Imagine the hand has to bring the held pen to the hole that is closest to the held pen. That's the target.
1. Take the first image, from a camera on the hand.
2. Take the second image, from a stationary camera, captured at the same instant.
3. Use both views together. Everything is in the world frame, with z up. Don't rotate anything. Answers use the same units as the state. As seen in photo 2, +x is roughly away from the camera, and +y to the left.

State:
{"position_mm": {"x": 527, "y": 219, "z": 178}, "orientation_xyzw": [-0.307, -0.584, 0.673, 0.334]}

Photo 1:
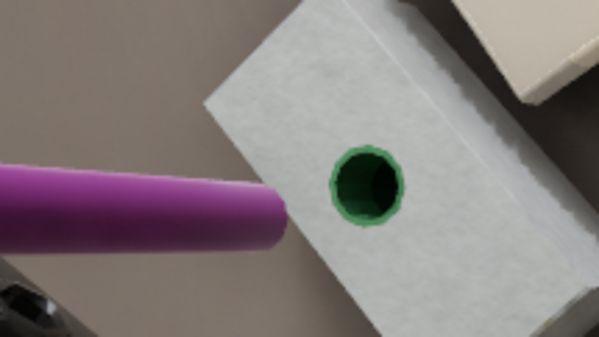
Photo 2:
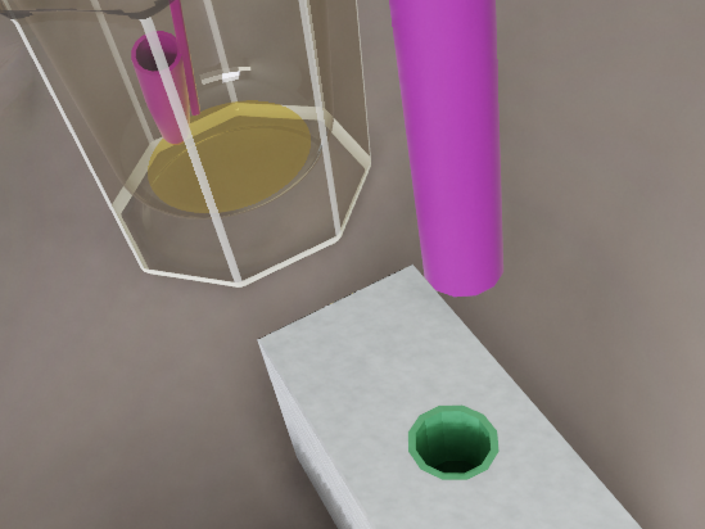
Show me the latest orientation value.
[-0.307, -0.584, 0.673, 0.334]
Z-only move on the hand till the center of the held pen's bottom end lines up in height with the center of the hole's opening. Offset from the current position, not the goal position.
{"x": 0, "y": 0, "z": -30}
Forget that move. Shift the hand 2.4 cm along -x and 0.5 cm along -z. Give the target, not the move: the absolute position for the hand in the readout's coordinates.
{"x": 503, "y": 219, "z": 173}
